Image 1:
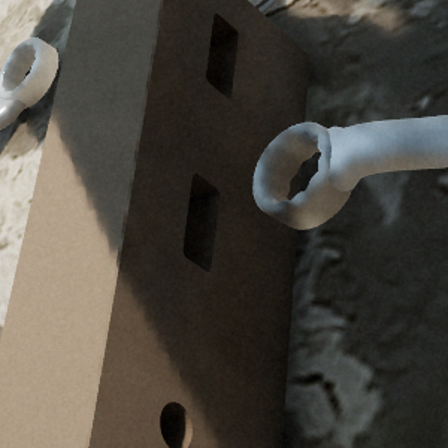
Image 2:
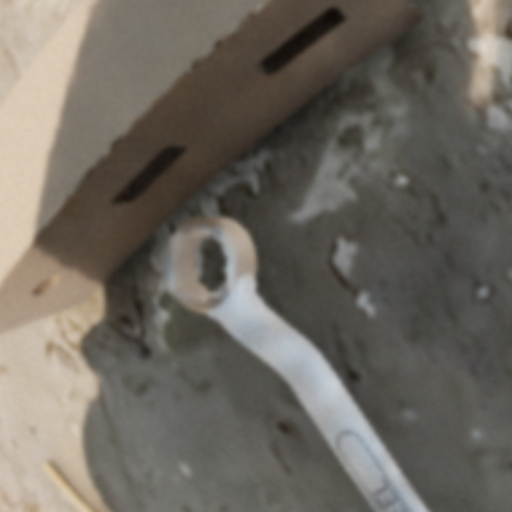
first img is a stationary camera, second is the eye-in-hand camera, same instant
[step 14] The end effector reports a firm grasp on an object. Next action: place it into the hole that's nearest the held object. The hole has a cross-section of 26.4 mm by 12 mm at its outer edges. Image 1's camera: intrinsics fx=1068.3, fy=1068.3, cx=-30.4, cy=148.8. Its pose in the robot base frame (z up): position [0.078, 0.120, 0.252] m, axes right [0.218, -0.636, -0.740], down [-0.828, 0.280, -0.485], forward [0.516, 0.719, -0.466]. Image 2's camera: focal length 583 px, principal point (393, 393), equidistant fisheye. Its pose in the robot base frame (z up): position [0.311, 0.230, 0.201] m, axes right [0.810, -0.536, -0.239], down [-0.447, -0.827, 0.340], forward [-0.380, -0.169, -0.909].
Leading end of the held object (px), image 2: (187, 227)
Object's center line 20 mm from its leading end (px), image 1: (327, 165)
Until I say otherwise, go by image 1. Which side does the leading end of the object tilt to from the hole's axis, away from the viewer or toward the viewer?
Away
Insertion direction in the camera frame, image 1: [-0.64, 0.28, 0.72]
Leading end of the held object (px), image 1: (264, 193)
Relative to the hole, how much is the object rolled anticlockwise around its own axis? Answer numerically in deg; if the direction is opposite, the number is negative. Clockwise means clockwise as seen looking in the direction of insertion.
2
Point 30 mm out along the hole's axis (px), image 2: (199, 258)
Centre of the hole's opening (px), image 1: (201, 221)
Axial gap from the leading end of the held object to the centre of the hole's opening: 20.9 mm
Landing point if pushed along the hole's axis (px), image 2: (152, 170)
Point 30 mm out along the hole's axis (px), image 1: (296, 194)
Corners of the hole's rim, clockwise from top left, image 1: (193, 170), (220, 191), (210, 274), (182, 254)
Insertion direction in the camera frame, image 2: [-0.54, -0.83, -0.17]
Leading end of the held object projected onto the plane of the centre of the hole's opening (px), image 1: (201, 212)
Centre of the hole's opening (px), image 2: (148, 175)
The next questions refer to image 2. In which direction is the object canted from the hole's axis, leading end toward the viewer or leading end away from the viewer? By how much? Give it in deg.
7 degrees away
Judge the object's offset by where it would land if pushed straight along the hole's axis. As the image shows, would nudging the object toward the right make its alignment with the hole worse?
Yes
